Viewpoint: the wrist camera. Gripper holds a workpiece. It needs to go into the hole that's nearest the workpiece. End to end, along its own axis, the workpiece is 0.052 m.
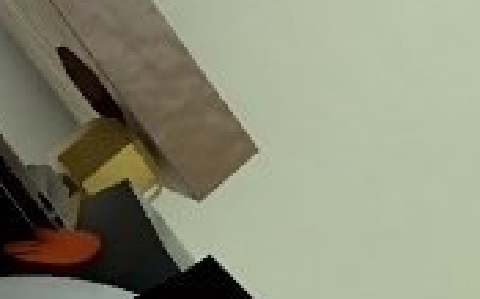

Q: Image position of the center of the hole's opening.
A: (91, 90)

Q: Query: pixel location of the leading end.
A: (133, 148)

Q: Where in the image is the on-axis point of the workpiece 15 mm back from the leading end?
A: (92, 182)

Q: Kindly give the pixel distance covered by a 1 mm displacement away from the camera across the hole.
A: 0.7

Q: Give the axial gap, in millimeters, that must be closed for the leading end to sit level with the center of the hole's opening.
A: 2 mm

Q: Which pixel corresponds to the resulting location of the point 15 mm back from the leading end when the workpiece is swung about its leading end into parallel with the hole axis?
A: (92, 182)

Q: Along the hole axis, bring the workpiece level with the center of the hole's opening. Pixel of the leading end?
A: (139, 143)

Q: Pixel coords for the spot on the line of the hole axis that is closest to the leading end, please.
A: (85, 94)

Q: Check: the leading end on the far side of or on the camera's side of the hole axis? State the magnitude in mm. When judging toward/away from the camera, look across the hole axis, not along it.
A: Unclear from this view: somewhere between 16 mm to the camera's side and 0 mm. A closer look or another angle would help.

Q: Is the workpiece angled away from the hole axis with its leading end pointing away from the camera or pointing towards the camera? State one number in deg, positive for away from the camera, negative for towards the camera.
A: 2

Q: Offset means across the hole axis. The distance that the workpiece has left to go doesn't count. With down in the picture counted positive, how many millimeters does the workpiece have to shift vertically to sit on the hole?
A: -20 mm

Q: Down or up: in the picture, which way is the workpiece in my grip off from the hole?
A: down
